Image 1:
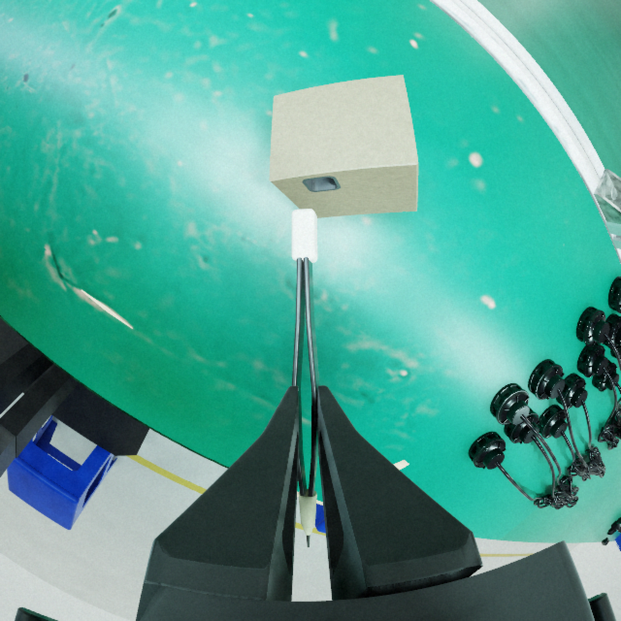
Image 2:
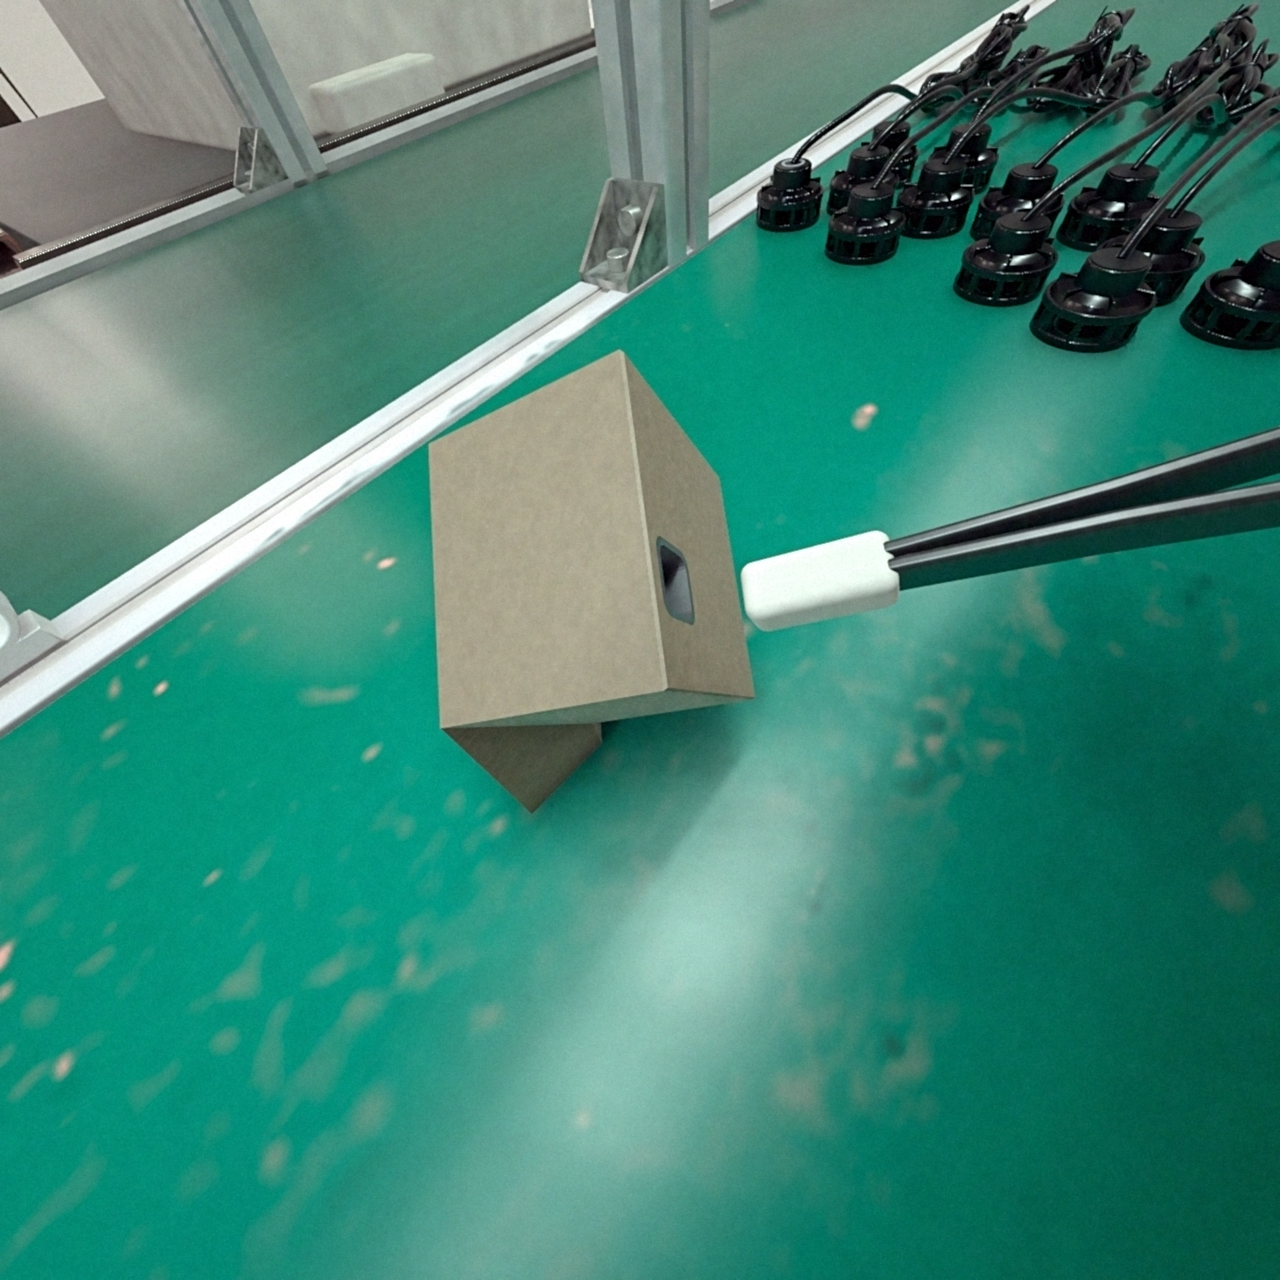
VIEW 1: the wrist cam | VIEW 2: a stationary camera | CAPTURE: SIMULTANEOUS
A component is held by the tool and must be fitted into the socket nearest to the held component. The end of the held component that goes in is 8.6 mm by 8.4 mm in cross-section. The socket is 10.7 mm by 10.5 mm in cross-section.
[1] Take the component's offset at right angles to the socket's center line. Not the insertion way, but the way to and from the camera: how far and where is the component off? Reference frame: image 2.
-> 3.9 mm too close to the camera
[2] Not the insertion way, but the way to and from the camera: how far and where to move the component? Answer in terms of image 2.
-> 3.9 mm farther from the camera
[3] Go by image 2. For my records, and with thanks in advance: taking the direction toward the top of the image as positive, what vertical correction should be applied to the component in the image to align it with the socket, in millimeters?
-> +5.2 mm
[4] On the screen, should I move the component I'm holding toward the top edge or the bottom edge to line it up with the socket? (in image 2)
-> top
